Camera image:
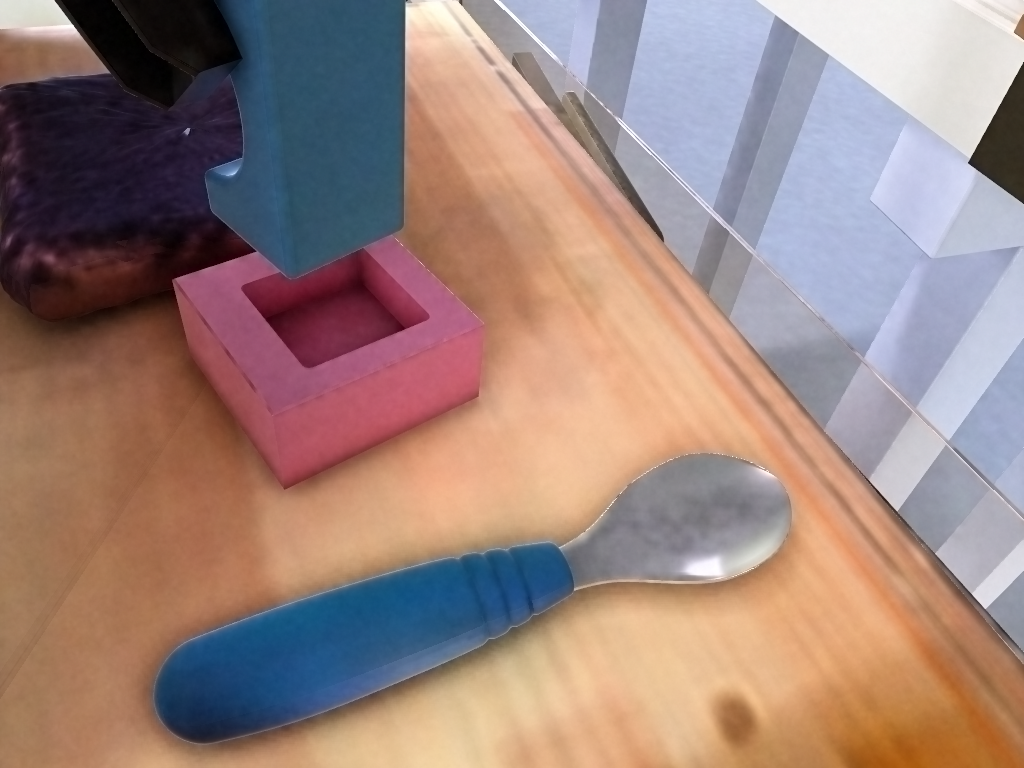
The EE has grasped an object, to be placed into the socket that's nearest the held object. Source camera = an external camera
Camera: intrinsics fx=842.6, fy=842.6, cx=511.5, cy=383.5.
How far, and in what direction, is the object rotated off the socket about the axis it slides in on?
7 degrees counterclockwise
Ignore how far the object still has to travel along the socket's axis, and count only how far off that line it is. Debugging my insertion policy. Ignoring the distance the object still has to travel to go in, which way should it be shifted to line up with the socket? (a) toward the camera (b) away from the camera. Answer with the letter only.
b
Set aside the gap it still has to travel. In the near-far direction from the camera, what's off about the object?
It's too near the camera.
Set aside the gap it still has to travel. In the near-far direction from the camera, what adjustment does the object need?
Move it farther from the camera.
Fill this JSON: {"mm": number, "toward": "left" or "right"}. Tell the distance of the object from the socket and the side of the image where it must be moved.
{"mm": 4.3, "toward": "right"}
